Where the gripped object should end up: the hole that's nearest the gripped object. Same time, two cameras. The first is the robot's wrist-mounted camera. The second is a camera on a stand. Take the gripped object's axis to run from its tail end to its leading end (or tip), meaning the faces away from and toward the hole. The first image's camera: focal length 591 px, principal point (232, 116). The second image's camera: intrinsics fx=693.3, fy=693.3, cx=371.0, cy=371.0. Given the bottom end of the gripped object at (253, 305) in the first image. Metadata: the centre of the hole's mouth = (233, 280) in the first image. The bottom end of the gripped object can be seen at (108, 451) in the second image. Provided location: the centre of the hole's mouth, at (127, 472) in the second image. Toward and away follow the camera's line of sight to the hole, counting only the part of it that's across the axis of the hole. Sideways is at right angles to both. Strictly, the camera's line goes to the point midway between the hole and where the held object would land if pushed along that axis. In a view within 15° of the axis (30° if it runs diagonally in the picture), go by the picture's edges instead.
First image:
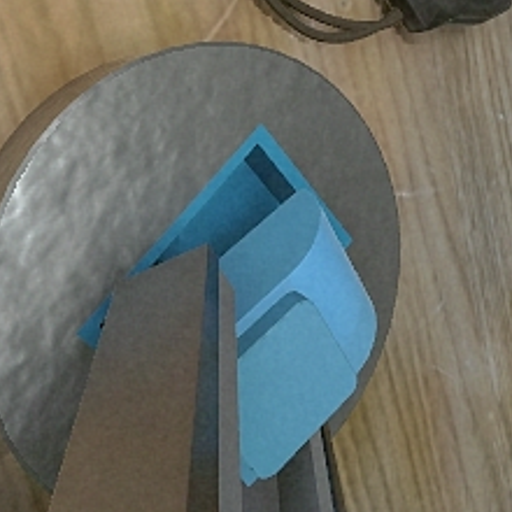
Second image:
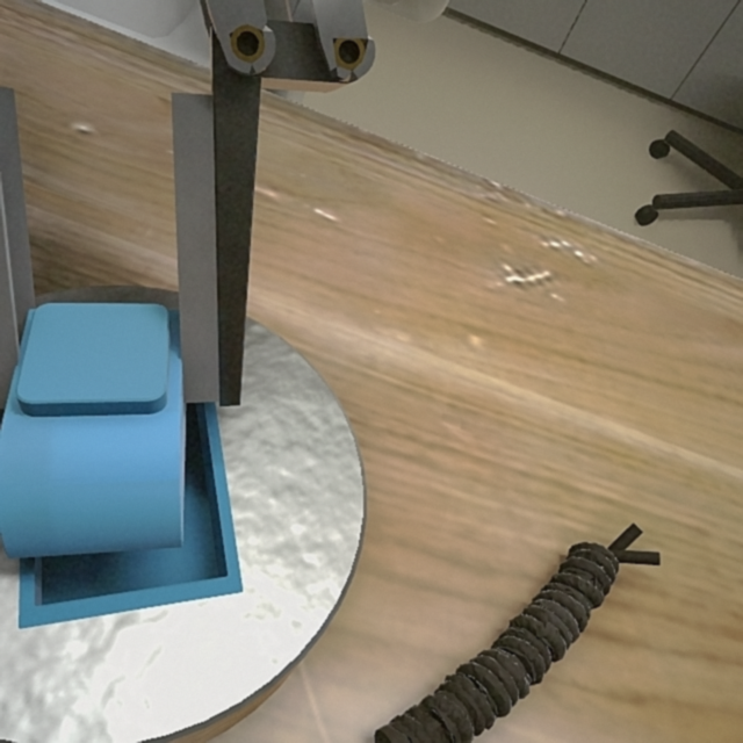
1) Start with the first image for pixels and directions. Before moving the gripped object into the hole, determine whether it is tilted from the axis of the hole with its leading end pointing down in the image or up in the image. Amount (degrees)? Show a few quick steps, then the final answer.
Leading end at (253, 305)
20 mm back along its center line: (306, 351)
If it were straight, that would be at (310, 334)
The difference has a component of 16.3 px down in the image
At about 5.38 px/mm, that's 16.3 / 5.38 = 3.0 mm
Its tail end leans asin(3.0 / 20) = 9° that way, so its leading end points up in the image
So: up, 9 degrees
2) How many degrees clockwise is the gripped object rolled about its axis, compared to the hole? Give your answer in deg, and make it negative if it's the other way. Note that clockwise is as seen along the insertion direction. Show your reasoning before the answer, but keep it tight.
Across its leading end, its midline runs from (170, 382) to (329, 236)
Matched to the hole, that would run from (177, 390) to (323, 228)
So it's rolled about 7° clockwise
So: 7
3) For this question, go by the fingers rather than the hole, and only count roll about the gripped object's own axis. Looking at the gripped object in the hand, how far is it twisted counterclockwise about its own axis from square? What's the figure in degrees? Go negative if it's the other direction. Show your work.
Across its leading end, its midline runs from (170, 382) to (329, 236)
Square in the fingers, that would run from (171, 383) to (328, 235)
So it's rolled about 1° clockwise
So: -1
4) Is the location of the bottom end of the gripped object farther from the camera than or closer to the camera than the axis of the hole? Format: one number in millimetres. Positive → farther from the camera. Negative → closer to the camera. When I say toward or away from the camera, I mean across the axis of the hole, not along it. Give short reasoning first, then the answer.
The first image: leading end at (253, 305), hole at (233, 280)
The second image: leading end at (108, 451), hole at (127, 472)
Let g be the gap along the axis, d the offset away from the first image's camera, and s the offset downward in the first image
s ≈ 3.0 mm
In the first image it looks 6.4 mm out along the axis: 0.57 g + 0.82 d - 0.02 s = 6.4
In the second image it looks 4.7 mm out along the axis: 0.45 g - 0.3 d + 0.84 s = 4.7
Solving: g = 6.9 mm, d = 3.1 mm
So: 3.1
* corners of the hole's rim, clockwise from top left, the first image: (257, 142), (339, 244), (207, 424), (98, 325)
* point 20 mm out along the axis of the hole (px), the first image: (284, 304)
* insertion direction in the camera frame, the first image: [-0.52, -0.01, 0.86]
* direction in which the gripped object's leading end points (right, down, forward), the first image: [-0.48, -0.16, 0.86]
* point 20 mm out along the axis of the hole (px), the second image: (127, 427)
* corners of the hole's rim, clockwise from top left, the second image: (35, 378), (199, 370), (228, 576), (34, 606)
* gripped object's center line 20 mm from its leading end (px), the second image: (96, 391)
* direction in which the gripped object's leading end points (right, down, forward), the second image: [-0.16, 0.66, 0.73]
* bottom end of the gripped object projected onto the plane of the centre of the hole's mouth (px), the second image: (109, 466)
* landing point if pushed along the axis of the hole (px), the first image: (237, 297)
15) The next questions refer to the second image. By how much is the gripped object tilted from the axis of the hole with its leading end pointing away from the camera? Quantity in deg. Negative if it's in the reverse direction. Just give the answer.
-8
